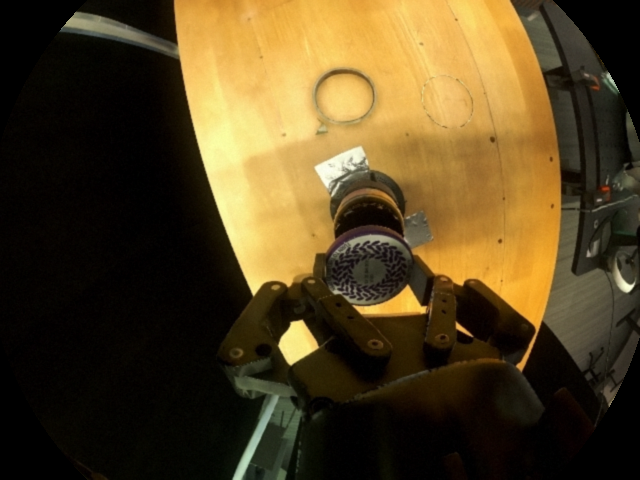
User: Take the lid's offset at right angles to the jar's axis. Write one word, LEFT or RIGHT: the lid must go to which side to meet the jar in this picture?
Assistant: RIGHT
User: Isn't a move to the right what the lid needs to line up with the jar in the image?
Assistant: Yes
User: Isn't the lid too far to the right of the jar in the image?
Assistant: No
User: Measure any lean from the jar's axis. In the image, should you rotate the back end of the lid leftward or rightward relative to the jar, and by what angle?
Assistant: Leftward, 8°
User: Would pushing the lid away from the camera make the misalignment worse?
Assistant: Yes
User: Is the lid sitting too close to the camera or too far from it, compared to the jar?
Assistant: Too far
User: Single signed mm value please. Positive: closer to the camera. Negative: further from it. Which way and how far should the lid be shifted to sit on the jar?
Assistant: 7
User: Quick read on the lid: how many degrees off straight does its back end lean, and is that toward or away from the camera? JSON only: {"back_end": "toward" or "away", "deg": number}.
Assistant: {"back_end": "away", "deg": 9}
